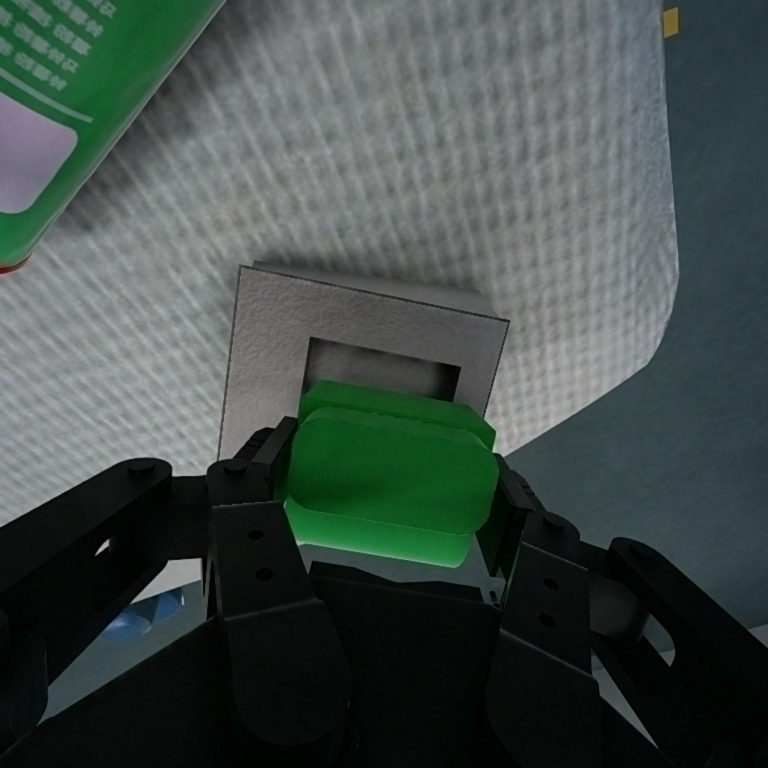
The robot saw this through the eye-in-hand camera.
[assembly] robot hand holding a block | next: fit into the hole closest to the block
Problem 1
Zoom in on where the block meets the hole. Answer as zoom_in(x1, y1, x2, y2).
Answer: zoom_in(210, 290, 540, 620)
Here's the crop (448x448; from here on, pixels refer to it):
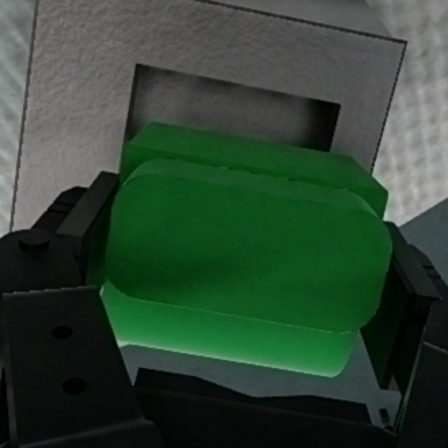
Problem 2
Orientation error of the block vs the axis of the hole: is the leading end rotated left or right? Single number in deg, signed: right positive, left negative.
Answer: 0
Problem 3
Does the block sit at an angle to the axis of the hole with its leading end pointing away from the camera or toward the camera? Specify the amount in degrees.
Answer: Away, 4 deg
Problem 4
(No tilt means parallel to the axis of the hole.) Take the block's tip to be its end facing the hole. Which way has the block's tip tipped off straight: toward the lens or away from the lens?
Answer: Away from the lens, by 4°.
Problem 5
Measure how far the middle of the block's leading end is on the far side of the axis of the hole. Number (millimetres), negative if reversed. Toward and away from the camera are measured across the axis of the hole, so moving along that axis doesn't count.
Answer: 14.6
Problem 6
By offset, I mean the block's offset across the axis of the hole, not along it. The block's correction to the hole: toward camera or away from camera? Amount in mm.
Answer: Toward camera, 14.6 mm.
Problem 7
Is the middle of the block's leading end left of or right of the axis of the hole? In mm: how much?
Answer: Right, 5.3 mm
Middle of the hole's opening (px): (220, 177)
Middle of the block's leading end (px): (234, 232)
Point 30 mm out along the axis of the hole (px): (216, 215)
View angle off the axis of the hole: 18 deg
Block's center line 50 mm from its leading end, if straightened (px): (233, 329)
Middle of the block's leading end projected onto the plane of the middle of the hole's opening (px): (234, 223)
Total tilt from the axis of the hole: 4 deg
